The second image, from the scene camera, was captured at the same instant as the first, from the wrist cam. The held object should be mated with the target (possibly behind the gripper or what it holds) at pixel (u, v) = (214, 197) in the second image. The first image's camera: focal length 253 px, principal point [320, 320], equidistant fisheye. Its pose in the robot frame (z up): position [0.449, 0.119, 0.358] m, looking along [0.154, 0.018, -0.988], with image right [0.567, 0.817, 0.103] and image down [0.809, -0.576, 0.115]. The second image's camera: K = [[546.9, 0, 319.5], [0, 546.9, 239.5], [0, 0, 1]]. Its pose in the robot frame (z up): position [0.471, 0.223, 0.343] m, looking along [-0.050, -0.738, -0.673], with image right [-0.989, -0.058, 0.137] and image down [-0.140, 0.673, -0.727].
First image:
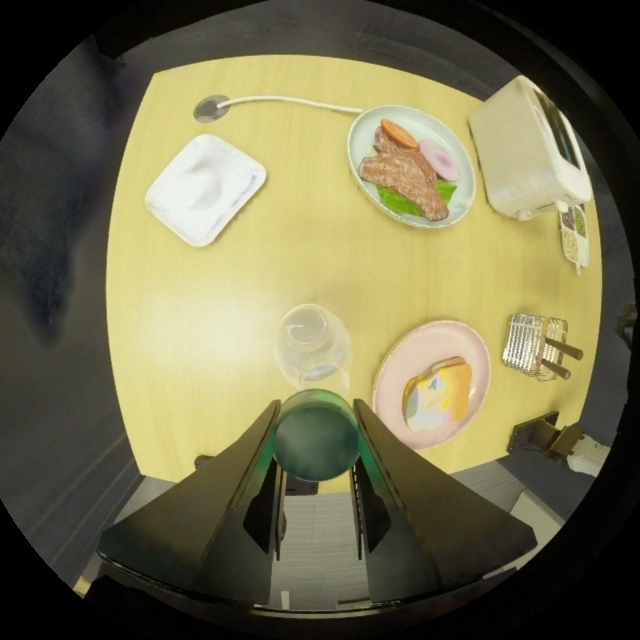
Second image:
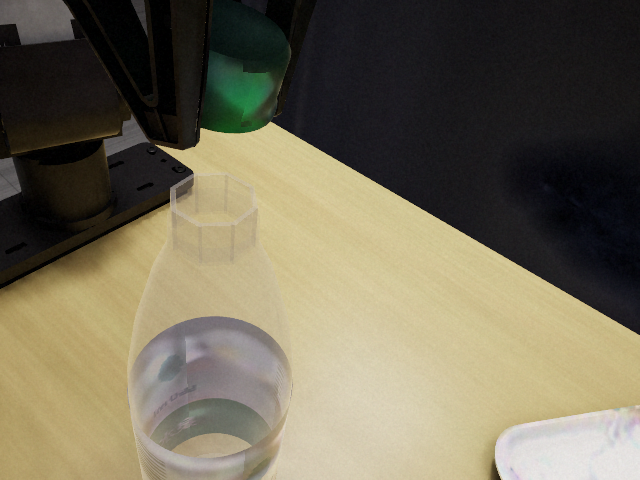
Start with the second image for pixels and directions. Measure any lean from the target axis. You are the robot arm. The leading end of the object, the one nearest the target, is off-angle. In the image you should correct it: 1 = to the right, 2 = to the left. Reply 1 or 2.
1

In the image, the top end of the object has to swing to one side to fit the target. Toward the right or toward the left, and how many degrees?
Toward the left, 11°

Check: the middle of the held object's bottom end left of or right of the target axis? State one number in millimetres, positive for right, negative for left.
+0.1

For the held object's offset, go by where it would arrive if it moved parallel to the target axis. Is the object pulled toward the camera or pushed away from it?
pushed

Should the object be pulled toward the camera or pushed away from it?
pulled

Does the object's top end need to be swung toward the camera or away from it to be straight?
The top end needs to be swung away from the camera.

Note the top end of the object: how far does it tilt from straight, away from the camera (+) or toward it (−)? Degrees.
-5°
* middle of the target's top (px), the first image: [325, 385]
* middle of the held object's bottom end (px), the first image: [315, 427]
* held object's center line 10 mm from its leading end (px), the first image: [316, 436]
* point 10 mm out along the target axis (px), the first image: [328, 393]
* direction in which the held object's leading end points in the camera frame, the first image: [-0.03, 0.08, 1.00]
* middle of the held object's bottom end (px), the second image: [215, 92]
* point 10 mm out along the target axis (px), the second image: [214, 168]
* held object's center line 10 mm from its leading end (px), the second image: [223, 58]
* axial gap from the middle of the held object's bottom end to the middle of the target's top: 26.5 mm
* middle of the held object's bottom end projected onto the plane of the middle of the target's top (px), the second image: [214, 175]
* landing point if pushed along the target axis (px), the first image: [310, 399]

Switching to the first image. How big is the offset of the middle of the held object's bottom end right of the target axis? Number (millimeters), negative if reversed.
-8.5
